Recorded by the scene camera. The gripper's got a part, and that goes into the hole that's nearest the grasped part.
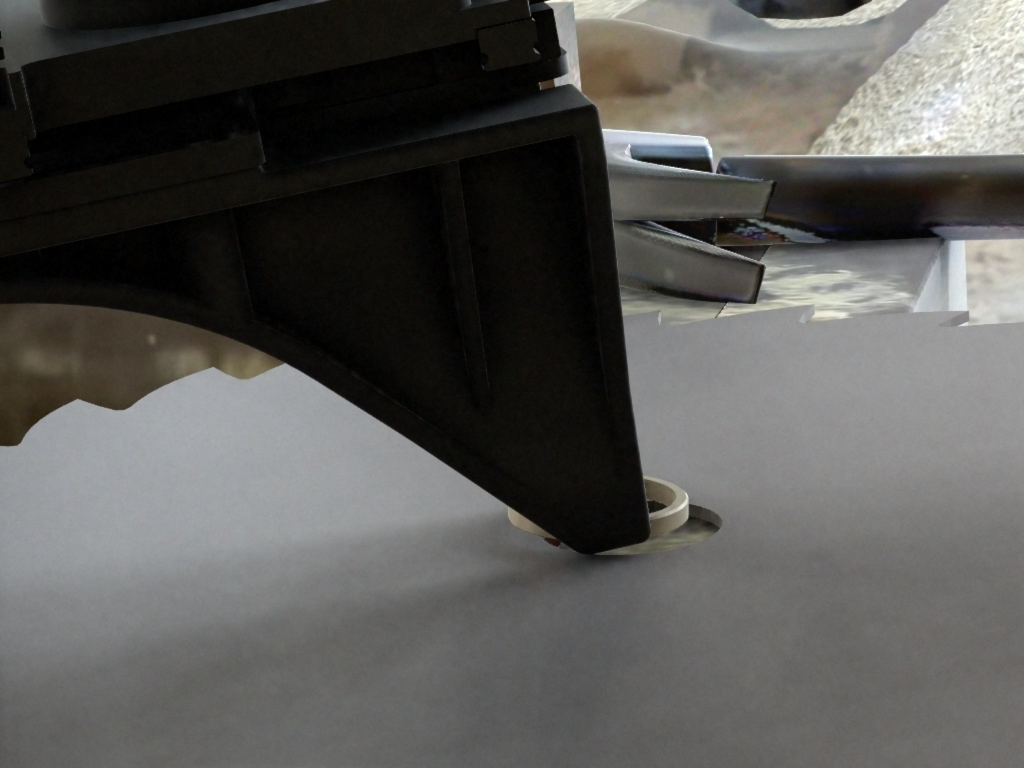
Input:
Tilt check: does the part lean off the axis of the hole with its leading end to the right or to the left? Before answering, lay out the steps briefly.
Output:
Leading end at (598, 515)
10 mm back along its center line: (598, 458)
If it were straight, that would be at (594, 459)
The difference has a component of 3.4 px to the right
At about 5.95 px/mm, that's 3.4 / 5.95 = 0.6 mm
Its rear end leans asin(0.6 / 10) = 3° that way, so its leading end points to the left
Final answer: left
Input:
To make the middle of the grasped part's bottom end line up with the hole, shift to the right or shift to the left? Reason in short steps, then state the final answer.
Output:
Leading end at (598, 515), hole at (631, 527)
Gap along the axis ≈ 1.6 mm
Pushed straight in, it lands at (599, 525)
Its miss has a component of 32.5 px to the left
Scale that way ≈ 5.94 px/mm
Offset = 32.5 / 5.94 = 5.5 mm
Final answer: right
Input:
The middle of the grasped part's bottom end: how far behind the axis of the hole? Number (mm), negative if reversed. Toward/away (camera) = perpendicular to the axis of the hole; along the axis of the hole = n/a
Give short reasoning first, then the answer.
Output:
Leading end at (598, 515), hole at (631, 527)
Gap along the axis ≈ 1.6 mm
Pushed straight in, it lands at (599, 525)
Its miss has a component of 4.2 px away from the viewer
Scale that way ≈ 1.73 px/mm
Offset = 4.2 / 1.73 = 2.4 mm
Final answer: 2.4
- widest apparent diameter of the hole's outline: 181 px
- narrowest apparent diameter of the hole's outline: 53 px
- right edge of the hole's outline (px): (723, 521)
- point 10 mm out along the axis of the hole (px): (628, 470)
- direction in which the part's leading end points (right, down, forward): [0.01, 0.97, 0.25]
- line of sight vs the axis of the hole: 73°
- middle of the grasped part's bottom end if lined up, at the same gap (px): (631, 518)
